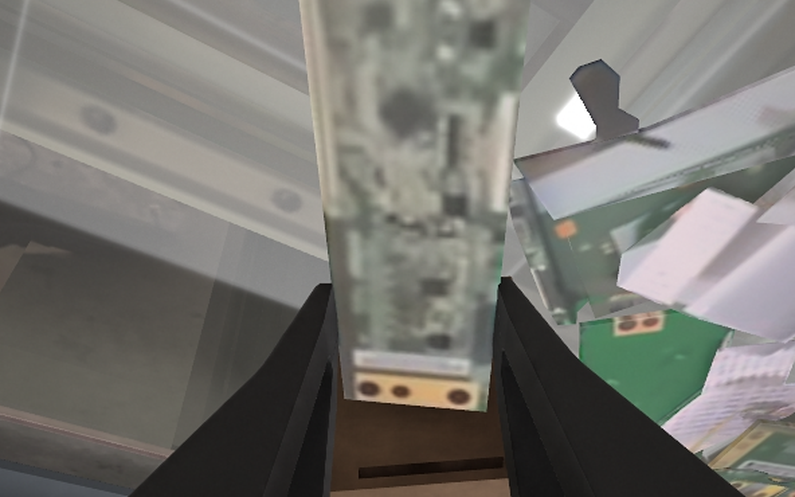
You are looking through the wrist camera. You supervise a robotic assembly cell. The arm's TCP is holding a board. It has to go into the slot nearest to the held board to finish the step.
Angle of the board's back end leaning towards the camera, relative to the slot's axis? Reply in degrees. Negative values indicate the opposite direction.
-3
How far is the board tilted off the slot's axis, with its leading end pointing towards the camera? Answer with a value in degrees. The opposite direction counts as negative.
3
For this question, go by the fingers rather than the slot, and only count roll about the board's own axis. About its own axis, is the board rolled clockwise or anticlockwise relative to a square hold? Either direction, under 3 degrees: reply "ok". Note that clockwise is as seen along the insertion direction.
Clockwise
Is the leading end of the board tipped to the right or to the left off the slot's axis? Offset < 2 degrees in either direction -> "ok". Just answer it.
Left
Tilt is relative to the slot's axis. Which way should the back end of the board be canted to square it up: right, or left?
It should be canted left.
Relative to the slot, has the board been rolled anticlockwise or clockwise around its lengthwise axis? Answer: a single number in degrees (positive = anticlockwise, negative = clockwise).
-9
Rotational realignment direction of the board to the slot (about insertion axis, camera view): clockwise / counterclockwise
counterclockwise
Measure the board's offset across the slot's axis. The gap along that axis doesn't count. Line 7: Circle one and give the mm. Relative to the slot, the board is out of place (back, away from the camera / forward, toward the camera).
Back, away from the camera, 10.7 mm
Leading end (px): (415, 402)
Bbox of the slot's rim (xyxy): [358, 456, 504, 479]
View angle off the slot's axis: 29 degrees
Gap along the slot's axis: 12.3 mm
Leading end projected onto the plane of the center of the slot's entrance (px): (419, 430)
